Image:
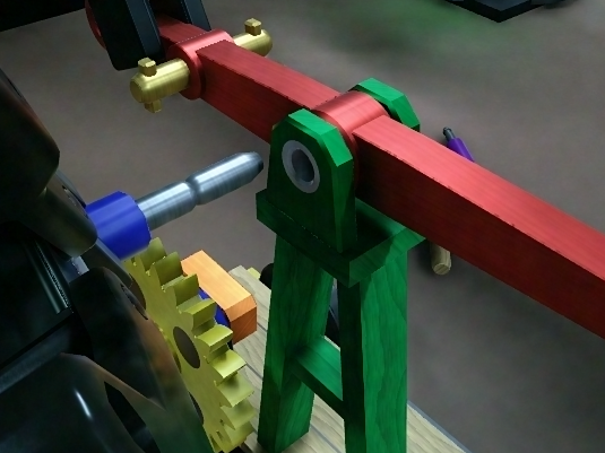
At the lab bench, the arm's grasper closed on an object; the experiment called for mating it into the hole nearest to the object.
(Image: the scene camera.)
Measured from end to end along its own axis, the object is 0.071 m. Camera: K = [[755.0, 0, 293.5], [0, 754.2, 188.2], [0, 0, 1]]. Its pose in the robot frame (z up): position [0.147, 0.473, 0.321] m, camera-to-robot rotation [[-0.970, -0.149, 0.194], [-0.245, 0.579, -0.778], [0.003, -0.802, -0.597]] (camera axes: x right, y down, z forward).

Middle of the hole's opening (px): (300, 166)
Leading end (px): (257, 161)
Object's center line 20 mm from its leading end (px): (181, 197)
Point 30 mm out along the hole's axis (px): (182, 226)
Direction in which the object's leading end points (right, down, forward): [0.75, -0.39, 0.54]
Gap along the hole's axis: 3.0 mm
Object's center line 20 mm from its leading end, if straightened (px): (181, 197)
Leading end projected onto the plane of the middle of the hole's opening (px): (267, 156)

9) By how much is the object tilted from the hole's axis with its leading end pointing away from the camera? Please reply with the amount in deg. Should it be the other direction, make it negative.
1

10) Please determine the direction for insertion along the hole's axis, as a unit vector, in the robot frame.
[-0.57, -0.82, 0.01]

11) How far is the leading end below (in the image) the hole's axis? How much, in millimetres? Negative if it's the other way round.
-5.2

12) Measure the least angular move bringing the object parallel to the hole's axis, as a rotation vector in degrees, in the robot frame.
[-1, 0, 0]

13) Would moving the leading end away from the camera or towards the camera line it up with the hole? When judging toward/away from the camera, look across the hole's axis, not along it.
Towards

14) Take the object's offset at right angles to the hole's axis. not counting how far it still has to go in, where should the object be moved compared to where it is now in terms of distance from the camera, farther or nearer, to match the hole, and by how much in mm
nearer, 10.3 mm
